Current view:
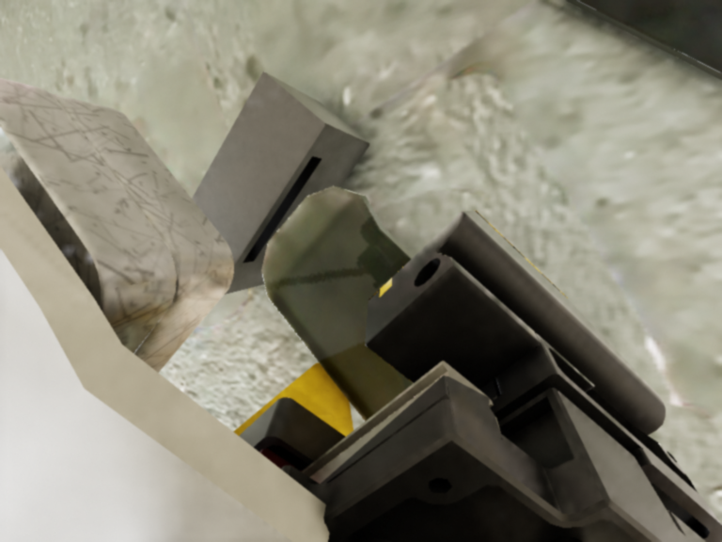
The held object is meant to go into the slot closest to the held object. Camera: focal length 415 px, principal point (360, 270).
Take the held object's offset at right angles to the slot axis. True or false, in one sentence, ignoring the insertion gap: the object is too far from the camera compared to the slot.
False, it is not too far from the camera.

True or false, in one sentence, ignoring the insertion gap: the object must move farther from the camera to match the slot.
True, it must move farther from the camera.

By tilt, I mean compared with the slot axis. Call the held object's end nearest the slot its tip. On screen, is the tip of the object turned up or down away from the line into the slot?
up

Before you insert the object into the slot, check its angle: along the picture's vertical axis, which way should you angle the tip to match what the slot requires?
Down
